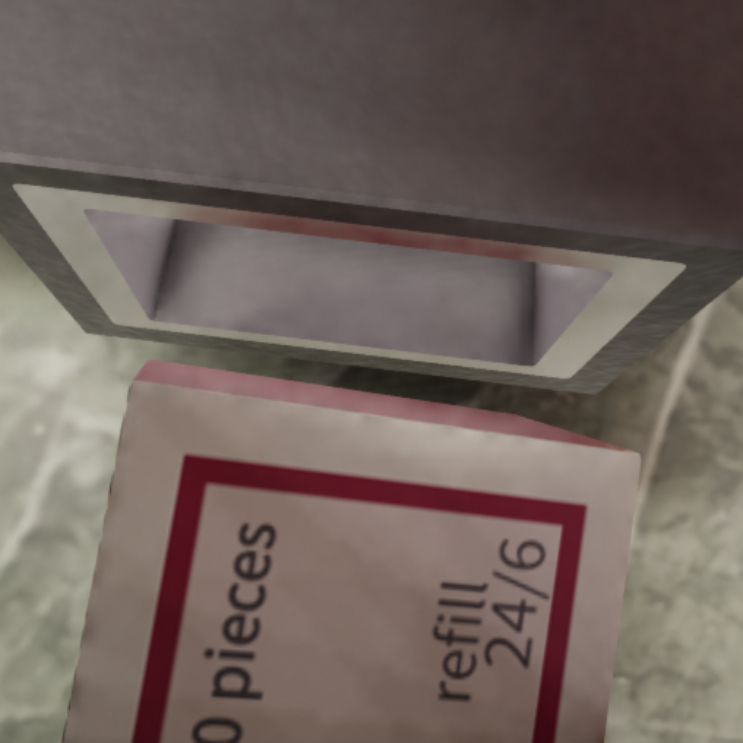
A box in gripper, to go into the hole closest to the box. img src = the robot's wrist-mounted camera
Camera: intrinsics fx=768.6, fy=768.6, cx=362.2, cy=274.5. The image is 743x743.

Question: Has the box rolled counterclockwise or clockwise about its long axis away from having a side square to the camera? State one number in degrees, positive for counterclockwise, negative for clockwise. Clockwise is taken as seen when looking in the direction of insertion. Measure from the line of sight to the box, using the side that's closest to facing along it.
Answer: -15

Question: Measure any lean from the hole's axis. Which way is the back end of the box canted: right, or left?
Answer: It's canted left.

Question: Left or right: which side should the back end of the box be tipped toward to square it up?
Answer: Right

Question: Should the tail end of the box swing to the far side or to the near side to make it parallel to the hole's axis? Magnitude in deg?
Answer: Near side, 19°

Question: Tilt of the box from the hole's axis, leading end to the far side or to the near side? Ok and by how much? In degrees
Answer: Near side, 19°

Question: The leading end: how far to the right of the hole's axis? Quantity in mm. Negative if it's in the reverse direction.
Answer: 3.2

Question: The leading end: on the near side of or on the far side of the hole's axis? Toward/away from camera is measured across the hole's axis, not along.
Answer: Far side

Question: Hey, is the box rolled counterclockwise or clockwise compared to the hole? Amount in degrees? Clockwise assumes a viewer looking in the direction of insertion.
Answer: Clockwise, 13°

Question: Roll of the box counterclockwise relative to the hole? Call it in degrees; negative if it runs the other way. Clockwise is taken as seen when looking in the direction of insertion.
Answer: -13

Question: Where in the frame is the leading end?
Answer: (368, 400)

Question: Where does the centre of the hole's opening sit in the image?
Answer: (344, 300)

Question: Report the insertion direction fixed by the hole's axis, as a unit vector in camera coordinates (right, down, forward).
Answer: [0.11, -0.91, 0.40]

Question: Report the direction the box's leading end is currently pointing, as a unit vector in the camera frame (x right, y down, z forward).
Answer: [0.16, -0.98, 0.08]

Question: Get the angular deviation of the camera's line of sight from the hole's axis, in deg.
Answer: 68°

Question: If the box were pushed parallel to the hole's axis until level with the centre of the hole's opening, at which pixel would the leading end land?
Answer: (378, 311)

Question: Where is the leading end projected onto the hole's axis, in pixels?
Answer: (332, 391)
